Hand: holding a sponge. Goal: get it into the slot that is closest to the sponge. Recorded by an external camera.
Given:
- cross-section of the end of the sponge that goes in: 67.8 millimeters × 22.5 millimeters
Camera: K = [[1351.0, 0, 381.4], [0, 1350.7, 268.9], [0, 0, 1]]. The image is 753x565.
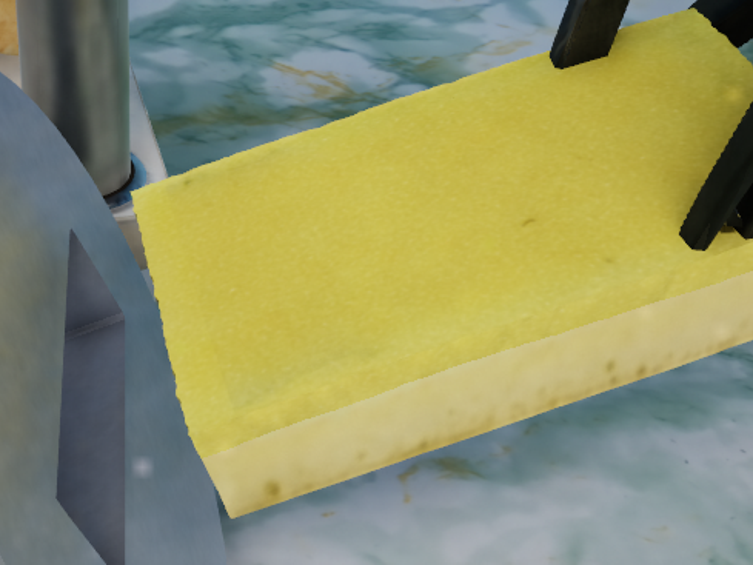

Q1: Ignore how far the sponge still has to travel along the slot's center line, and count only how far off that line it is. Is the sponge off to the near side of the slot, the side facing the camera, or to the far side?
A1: near
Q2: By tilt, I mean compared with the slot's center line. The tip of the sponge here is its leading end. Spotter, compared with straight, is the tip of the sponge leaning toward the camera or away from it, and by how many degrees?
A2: Toward the camera, 10°
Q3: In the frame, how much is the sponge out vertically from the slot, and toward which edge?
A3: 3.7 mm, toward the top edge
